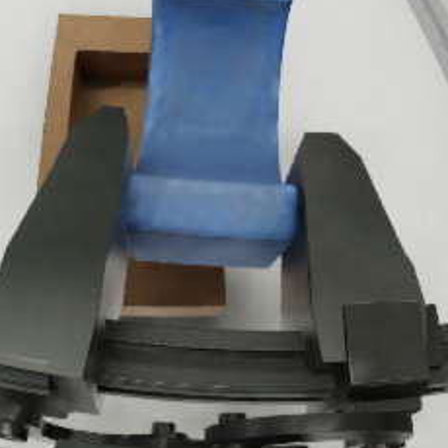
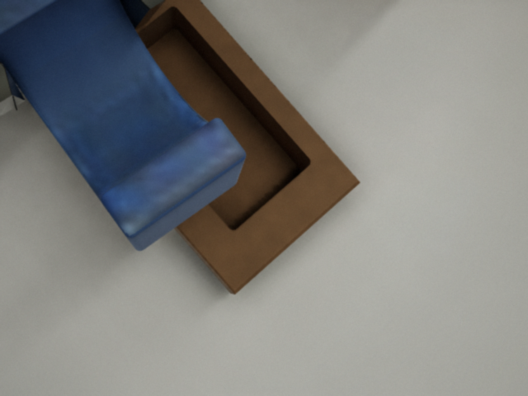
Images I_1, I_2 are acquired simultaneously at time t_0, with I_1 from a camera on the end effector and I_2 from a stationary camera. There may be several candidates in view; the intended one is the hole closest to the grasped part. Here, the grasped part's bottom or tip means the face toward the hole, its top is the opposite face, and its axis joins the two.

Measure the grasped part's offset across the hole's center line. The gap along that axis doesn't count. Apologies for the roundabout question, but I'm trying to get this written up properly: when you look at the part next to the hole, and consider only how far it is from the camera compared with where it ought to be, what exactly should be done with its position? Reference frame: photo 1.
Move it farther from the camera
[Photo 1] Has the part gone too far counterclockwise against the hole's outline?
No
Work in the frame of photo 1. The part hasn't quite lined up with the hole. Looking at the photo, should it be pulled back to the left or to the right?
It should be pulled back to the left.
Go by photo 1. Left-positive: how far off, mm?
-21 mm
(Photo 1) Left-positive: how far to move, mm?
21 mm
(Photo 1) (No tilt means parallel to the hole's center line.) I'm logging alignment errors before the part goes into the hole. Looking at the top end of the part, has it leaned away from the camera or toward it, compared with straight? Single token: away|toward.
toward
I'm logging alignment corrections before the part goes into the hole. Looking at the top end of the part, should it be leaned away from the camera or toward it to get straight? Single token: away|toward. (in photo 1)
away
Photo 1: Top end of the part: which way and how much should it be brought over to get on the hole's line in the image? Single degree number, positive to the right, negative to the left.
2°
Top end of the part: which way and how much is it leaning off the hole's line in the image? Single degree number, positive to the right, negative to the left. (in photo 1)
-2°
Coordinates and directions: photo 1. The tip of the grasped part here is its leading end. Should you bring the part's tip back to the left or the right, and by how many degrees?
The left, 2°
